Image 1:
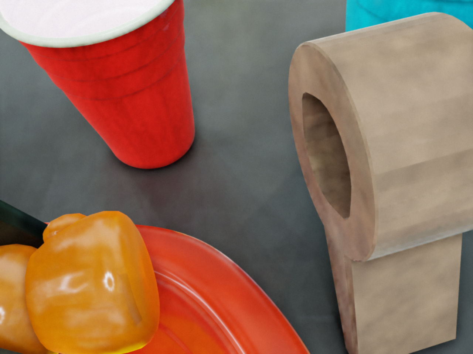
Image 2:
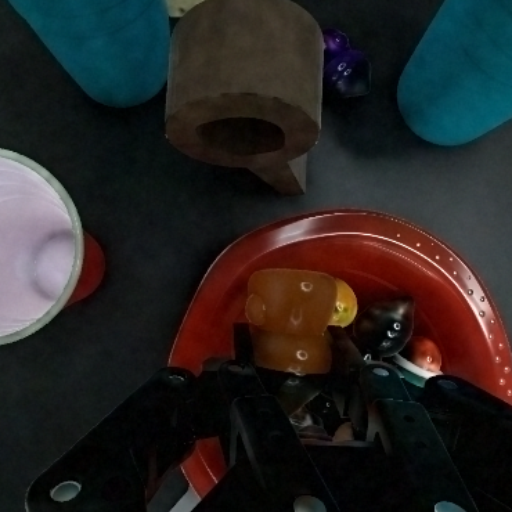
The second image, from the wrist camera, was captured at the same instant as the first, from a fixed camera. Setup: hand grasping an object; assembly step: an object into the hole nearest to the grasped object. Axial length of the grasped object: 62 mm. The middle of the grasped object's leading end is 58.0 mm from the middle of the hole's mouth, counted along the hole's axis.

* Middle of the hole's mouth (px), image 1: (324, 154)
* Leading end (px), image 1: (147, 269)
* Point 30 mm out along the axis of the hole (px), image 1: (229, 179)
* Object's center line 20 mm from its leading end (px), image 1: (70, 292)
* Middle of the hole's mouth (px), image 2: (240, 138)
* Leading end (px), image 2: (291, 270)
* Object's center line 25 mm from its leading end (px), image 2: (288, 329)
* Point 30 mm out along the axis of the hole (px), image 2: (237, 204)
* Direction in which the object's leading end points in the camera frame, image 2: [0.06, -1.00, 0.03]
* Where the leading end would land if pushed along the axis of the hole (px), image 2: (297, 137)
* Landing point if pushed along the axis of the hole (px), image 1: (359, 209)
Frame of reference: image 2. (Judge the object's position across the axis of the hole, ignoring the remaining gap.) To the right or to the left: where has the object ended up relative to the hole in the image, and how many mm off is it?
To the right, 24.5 mm
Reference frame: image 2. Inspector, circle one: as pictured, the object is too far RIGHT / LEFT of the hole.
Right
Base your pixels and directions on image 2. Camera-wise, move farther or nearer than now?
Farther
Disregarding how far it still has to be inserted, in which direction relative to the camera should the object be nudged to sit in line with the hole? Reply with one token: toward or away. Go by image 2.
away
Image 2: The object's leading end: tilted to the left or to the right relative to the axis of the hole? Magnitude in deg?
Right, 1°
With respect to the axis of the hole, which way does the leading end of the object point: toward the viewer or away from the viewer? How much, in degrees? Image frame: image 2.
Toward, 2°
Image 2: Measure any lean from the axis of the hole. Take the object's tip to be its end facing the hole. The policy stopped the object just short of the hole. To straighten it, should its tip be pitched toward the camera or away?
Its tip should be pitched away from the camera.
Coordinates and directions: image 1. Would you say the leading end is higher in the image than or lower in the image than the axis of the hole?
Lower
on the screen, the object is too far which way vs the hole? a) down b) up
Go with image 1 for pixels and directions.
a
